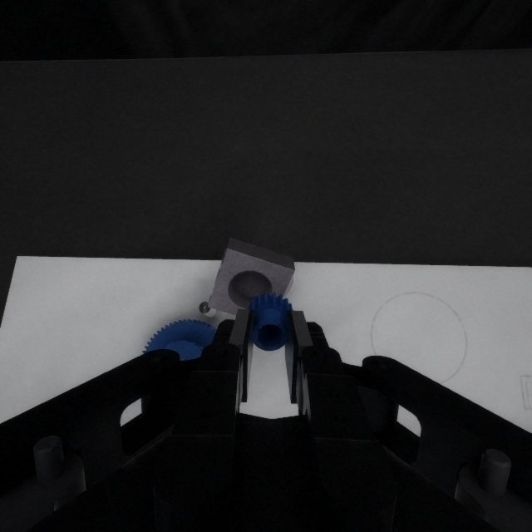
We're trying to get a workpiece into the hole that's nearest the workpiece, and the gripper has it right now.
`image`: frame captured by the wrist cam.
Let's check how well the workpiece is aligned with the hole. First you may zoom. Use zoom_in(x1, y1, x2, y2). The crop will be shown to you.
zoom_in(160, 250, 320, 410)
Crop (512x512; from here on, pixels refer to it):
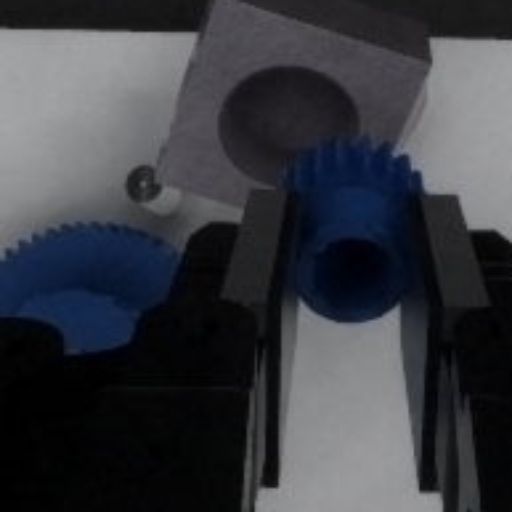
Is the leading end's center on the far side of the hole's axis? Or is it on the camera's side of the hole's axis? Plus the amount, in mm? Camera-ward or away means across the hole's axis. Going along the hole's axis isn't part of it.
Camera's side, 0.6 mm
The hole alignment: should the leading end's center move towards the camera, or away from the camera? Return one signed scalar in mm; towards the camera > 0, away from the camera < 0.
-0.6
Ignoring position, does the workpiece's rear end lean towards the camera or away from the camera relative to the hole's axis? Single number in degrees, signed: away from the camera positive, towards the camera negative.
-6
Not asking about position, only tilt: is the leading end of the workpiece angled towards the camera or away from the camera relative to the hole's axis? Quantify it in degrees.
Away, 6 degrees
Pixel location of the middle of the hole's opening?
(289, 128)
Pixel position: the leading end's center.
(351, 201)
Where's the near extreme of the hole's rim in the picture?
(290, 65)
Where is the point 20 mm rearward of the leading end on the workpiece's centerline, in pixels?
(352, 273)
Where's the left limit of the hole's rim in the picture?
(217, 126)
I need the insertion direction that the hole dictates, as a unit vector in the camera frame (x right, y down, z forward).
[0.00, -0.44, 0.90]
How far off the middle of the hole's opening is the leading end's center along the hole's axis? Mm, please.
21.7 mm
